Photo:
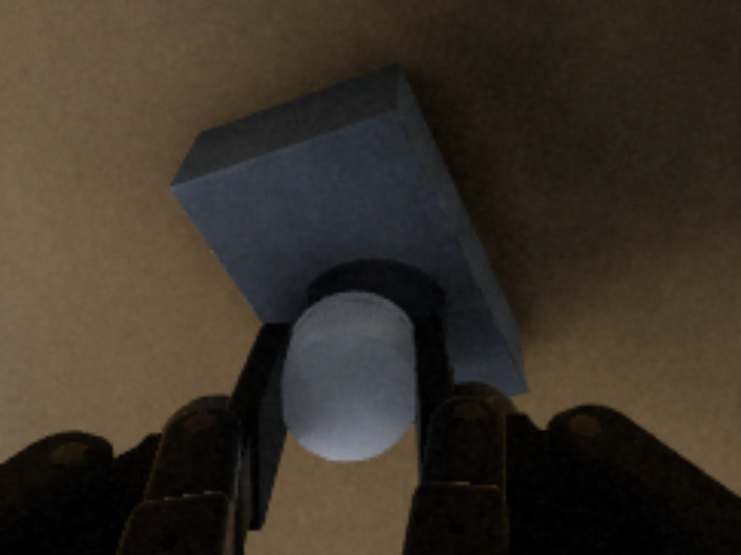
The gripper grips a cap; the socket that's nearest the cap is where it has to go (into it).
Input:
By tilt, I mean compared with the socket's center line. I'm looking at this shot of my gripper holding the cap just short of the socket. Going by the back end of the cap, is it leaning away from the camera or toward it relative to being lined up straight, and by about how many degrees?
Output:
Toward the camera, 20°
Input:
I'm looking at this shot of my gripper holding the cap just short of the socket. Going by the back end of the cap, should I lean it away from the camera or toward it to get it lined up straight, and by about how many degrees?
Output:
Away from the camera, 20°
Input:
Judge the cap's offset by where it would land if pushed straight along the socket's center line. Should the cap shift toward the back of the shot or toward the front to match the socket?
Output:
Toward the front
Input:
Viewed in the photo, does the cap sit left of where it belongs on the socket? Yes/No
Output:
Yes
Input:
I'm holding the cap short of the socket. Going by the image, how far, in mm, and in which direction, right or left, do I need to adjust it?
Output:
4 mm, right
